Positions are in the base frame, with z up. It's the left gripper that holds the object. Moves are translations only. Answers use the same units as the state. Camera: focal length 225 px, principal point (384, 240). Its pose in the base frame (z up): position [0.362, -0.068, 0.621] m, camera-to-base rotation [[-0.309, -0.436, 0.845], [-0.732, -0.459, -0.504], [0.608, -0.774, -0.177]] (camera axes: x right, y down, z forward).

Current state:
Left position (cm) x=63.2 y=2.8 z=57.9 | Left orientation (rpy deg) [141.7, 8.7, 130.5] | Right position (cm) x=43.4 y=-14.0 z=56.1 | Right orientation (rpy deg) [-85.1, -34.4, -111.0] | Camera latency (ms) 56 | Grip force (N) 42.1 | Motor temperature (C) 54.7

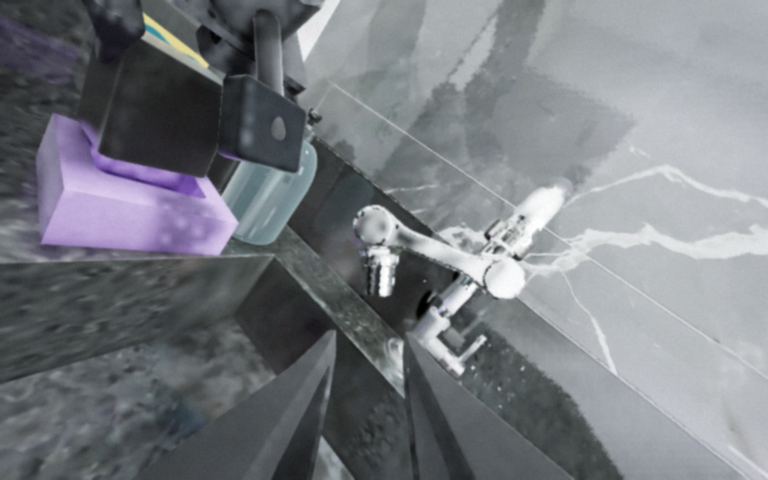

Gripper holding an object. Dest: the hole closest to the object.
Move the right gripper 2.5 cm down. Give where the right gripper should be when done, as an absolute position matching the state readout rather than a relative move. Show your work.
Now at x=43.4 y=-14.0 z=56.1
Move by x=0.0 y=0.0 z=-2.5
x: 43.4 + 0.0 = 43.4
y: -14.0 + 0.0 = -14.0
z: 56.1 - 2.5 = 53.6
Answer: x=43.4 y=-14.0 z=53.6
